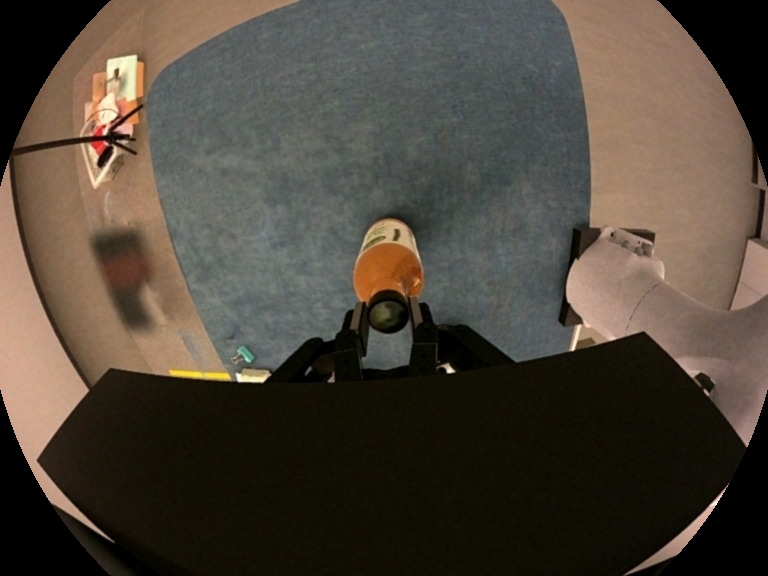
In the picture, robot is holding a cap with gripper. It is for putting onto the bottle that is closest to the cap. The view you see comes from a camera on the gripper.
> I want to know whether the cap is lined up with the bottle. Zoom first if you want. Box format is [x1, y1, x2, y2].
[340, 240, 440, 340]
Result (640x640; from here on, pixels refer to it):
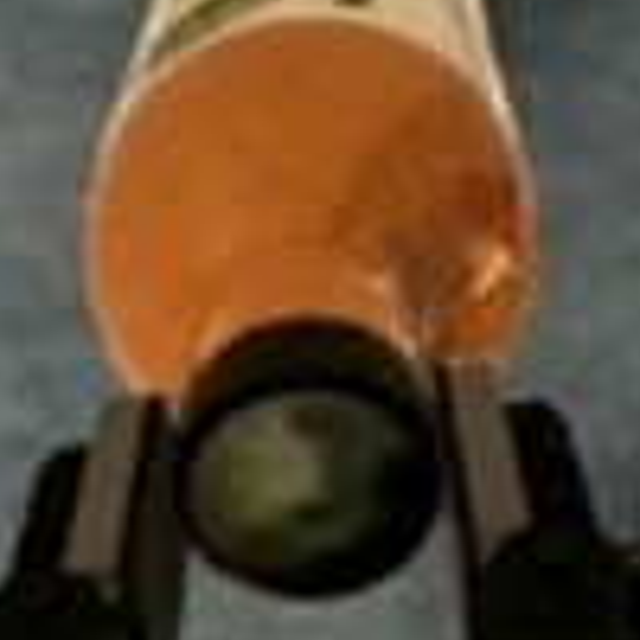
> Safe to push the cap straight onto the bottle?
Not yet. Shift the cap 2 mm farther from the camera. Then push it straight on.
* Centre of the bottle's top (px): (304, 408)
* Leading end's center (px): (306, 428)
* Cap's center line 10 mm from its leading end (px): (305, 473)
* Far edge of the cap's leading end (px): (302, 538)
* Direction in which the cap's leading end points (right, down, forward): [0.03, -0.43, 0.90]
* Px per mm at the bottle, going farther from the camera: 7.4
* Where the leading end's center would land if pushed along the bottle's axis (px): (307, 396)
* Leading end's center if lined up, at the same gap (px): (303, 441)
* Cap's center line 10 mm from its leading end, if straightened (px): (305, 472)
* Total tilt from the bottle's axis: 1°
